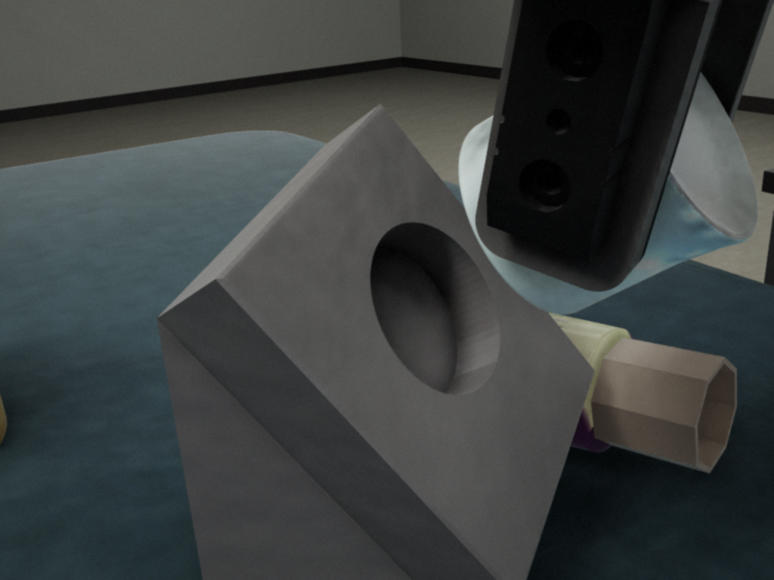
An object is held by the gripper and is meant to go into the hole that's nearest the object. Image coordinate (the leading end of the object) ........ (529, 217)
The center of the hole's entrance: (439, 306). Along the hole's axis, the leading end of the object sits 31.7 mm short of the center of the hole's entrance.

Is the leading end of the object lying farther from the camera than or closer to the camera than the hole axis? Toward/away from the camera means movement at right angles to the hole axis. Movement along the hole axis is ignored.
closer

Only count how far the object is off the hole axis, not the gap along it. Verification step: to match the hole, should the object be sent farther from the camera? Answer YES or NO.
YES

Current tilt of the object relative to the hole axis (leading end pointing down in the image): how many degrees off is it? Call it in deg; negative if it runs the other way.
1

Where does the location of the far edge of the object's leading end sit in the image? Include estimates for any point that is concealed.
(574, 197)

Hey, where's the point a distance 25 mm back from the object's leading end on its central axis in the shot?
(665, 144)

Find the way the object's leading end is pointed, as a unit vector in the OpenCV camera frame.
[-0.67, 0.36, 0.66]

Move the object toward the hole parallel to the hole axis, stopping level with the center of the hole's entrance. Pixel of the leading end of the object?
(399, 283)

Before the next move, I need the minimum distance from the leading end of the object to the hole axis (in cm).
1.08 cm
